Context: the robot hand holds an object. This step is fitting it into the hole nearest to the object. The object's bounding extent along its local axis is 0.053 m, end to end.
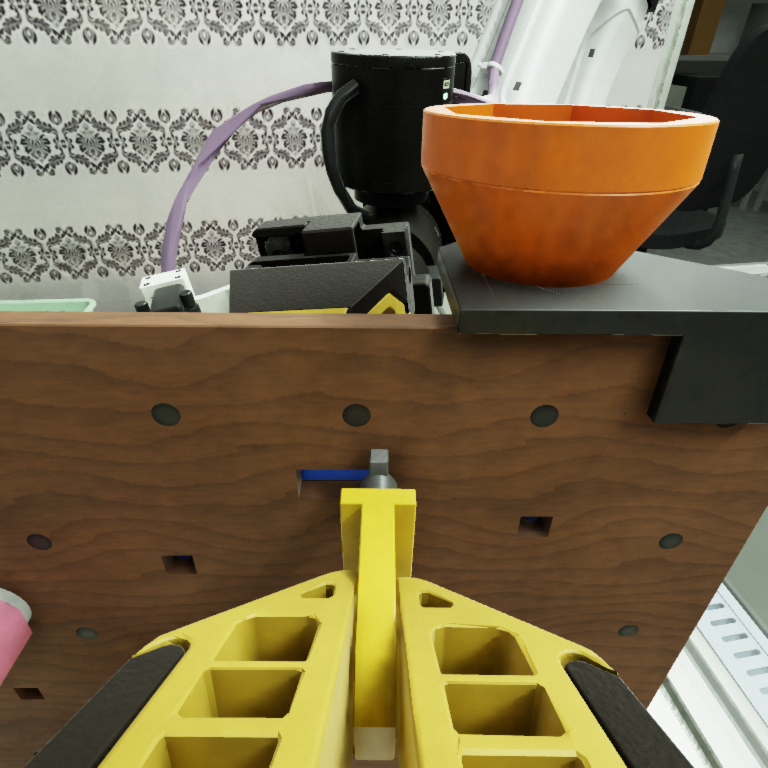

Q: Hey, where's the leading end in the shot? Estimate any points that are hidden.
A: (378, 474)

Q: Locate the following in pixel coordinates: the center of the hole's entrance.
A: (336, 484)

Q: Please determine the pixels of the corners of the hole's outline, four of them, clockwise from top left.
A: (296, 469), (374, 469), (374, 497), (299, 497)

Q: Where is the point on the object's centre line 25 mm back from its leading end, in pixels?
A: (377, 573)

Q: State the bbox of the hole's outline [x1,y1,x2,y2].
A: [296, 469, 374, 497]

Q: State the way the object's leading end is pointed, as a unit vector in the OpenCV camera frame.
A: [0.00, -0.60, 0.80]

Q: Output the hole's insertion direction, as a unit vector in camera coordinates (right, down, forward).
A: [-0.01, -0.55, 0.83]

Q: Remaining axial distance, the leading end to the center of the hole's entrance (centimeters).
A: 0.2 cm

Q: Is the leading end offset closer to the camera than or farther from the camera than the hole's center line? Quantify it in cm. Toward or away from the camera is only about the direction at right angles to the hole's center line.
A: 0.5 cm closer

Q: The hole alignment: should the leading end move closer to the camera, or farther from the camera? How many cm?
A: 0.5 cm farther

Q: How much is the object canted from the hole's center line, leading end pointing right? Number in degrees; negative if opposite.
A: 1

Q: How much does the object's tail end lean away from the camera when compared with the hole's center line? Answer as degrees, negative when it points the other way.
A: 3
